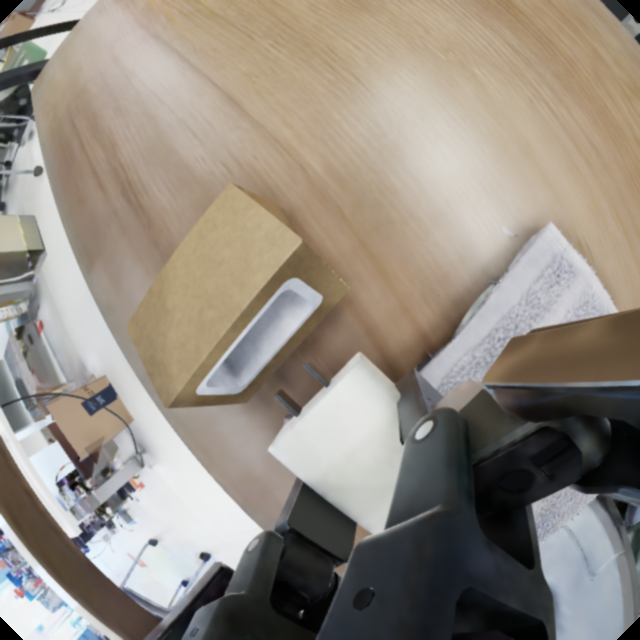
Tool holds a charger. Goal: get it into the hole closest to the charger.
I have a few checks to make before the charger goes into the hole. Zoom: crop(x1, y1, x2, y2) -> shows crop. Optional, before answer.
crop(90, 250, 460, 620)
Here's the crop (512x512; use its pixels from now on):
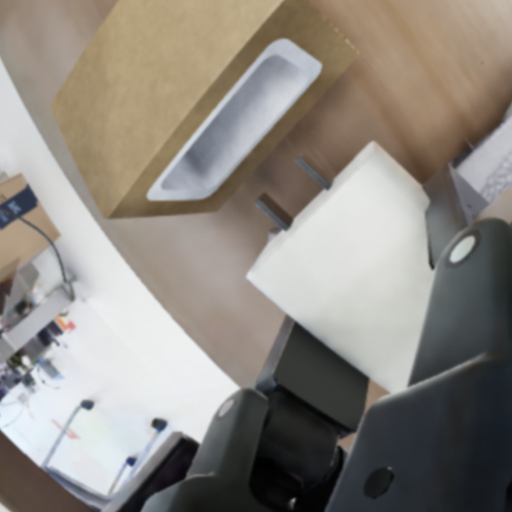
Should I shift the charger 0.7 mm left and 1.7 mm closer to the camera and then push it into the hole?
No. Tilt the charger's rear end 5.5° left and 18.1° closer to the camera, pivoting on its leading end. Then make that move, and guide it straight in.
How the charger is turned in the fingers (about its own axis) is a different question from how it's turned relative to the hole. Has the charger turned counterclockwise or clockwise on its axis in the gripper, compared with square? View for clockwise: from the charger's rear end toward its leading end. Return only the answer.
clockwise
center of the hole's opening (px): [236, 131]
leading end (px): [278, 176]
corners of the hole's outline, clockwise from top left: [271, 50], [313, 76], [212, 190], [155, 190]
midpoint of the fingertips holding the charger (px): [399, 258]
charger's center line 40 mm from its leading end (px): [412, 297]
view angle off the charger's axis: 89.5°
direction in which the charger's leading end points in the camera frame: [-0.72, -0.69, 0.07]
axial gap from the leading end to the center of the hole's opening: 13.7 mm
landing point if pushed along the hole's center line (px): [240, 131]
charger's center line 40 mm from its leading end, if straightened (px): [412, 321]
